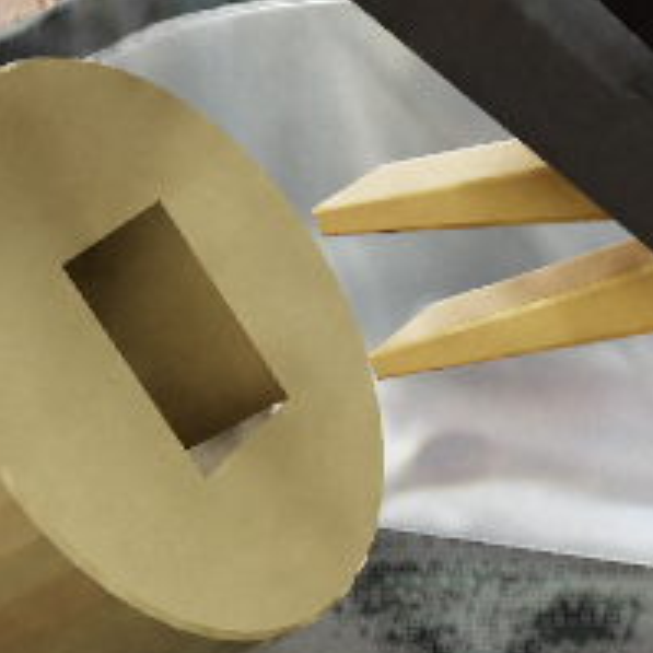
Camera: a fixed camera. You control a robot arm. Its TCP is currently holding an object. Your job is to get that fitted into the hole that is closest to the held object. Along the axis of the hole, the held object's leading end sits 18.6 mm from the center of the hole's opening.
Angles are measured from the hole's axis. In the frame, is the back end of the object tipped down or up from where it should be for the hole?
down
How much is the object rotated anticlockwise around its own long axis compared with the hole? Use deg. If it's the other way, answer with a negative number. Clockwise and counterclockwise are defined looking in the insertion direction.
-1
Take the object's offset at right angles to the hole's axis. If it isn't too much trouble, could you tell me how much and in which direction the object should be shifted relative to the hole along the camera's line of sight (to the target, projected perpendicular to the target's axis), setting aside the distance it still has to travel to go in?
2 mm toward the camera
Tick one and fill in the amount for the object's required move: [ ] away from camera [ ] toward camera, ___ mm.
Toward camera, 2 mm
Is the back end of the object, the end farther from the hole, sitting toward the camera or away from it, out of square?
Toward the camera
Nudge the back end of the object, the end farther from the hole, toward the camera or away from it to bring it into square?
Away from it
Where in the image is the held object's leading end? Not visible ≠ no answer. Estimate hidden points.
[379, 271]
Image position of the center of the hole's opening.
[181, 335]
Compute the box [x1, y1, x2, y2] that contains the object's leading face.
[311, 165, 442, 380]
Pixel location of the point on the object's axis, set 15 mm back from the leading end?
[528, 244]
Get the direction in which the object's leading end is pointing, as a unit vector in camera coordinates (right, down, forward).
[-0.83, 0.14, 0.54]
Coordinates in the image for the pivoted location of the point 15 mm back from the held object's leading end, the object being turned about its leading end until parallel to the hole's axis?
[523, 192]
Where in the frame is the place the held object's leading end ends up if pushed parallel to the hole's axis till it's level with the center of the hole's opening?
[215, 360]
